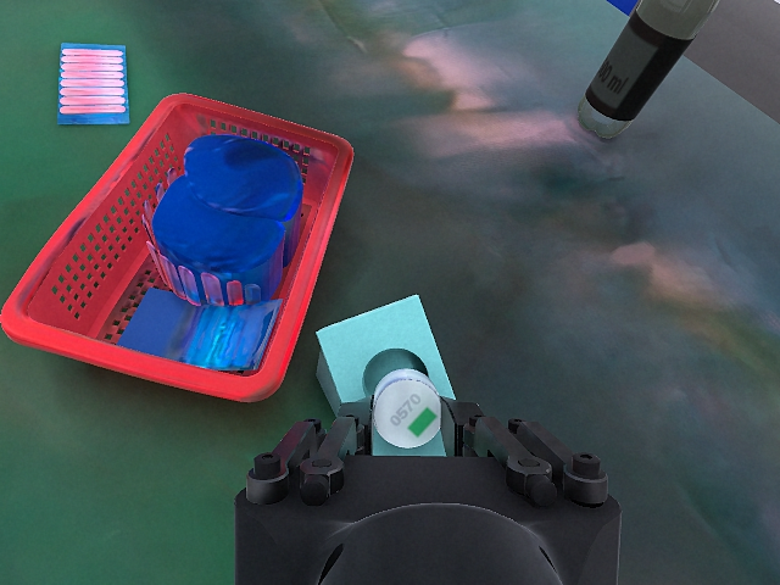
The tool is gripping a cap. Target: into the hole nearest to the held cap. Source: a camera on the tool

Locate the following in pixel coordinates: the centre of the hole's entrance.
[395, 381]
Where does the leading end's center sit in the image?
[405, 401]
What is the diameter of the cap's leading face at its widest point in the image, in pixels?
66 px
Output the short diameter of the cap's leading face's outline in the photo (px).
65 px
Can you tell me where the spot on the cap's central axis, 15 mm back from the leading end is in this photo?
[406, 409]
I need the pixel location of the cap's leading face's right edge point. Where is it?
[438, 401]
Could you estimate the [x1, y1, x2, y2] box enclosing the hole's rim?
[362, 348, 429, 415]
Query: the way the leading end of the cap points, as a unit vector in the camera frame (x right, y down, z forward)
[0.00, -0.02, 1.00]
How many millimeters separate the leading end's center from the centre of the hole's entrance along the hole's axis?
Unclear from nearly end-on: probably 0 to 19 mm. A look from the side would help.
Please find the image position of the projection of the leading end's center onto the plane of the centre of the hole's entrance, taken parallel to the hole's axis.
[405, 396]
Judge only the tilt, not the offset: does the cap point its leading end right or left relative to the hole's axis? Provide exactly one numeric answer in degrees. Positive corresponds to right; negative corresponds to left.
-1.0
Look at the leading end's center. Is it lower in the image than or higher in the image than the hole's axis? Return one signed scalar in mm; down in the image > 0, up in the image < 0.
7.4
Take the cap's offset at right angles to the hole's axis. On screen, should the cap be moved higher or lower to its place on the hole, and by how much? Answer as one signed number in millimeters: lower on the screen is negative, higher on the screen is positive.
+7.4 mm
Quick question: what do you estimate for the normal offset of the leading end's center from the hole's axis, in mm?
8.8 mm
